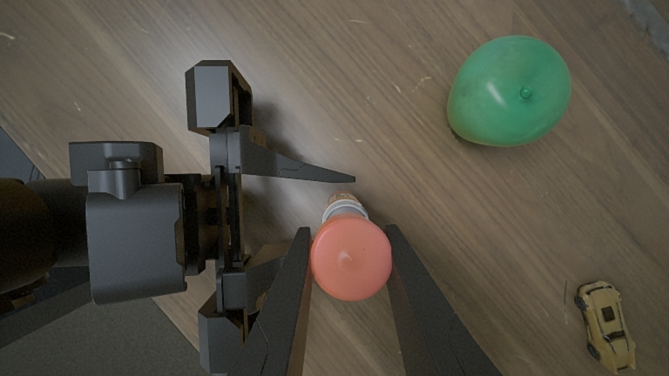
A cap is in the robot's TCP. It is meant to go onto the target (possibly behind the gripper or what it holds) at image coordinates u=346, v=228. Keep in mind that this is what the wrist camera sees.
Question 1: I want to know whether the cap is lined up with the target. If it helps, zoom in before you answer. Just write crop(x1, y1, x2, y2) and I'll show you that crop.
crop(280, 140, 420, 280)
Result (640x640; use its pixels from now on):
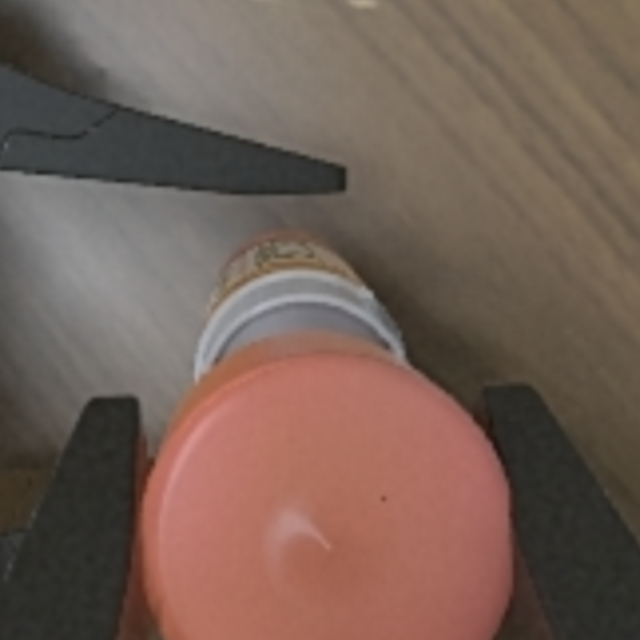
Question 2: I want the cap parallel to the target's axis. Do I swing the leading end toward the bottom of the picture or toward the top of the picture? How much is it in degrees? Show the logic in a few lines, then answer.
Leading end at (311, 484)
20 mm back along its center line: (325, 531)
If it were straight, that would be at (323, 554)
The difference has a component of 22.3 px toward the top of the picture
At about 13.41 px/mm, that's 22.3 / 13.41 = 1.7 mm
Its rear end leans asin(1.7 / 20) = 5° that way, so its leading end points toward the bottom of the picture
=> 5° up
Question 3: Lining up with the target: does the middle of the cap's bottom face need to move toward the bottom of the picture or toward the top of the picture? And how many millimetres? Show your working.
Leading end at (311, 484), target at (306, 402)
Gap along the axis ≈ 30.1 mm
Pushed straight on, it lands at (299, 416)
Its miss has a component of 13.4 px toward the bottom of the picture
Scale that way ≈ 8.86 px/mm
Offset = 13.4 / 8.86 = 1.5 mm
=> 1.5 mm up
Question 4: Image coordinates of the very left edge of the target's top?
(195, 402)
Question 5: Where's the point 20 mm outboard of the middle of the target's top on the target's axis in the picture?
(314, 442)
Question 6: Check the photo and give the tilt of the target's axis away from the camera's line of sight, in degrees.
11
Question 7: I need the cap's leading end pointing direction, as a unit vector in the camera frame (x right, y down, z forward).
[0.00, 0.03, 1.00]
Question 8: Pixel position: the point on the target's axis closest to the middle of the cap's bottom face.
(320, 467)
